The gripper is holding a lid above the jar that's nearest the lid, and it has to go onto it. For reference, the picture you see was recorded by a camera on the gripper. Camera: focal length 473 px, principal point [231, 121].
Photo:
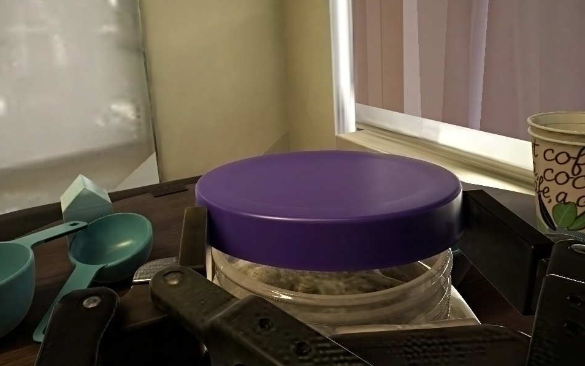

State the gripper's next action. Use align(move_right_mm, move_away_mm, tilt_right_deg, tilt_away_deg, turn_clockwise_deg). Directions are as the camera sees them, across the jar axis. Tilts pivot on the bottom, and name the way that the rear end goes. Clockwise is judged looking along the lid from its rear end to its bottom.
align(1.1, 1.3, 0, -4, 0)
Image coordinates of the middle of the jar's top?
[326, 231]
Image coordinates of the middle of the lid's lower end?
[323, 213]
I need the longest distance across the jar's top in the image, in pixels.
235 px
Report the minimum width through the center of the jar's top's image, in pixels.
106 px
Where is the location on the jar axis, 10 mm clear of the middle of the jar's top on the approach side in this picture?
[325, 206]
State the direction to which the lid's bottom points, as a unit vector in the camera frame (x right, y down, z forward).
[0.06, 0.99, 0.14]
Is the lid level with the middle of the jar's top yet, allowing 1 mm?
No
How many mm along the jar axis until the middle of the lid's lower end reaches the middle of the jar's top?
7.8 mm
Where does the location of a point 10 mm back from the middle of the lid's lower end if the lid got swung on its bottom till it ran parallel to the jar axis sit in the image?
[322, 188]
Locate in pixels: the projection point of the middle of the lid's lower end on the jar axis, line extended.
[326, 212]
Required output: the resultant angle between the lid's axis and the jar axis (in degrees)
4°
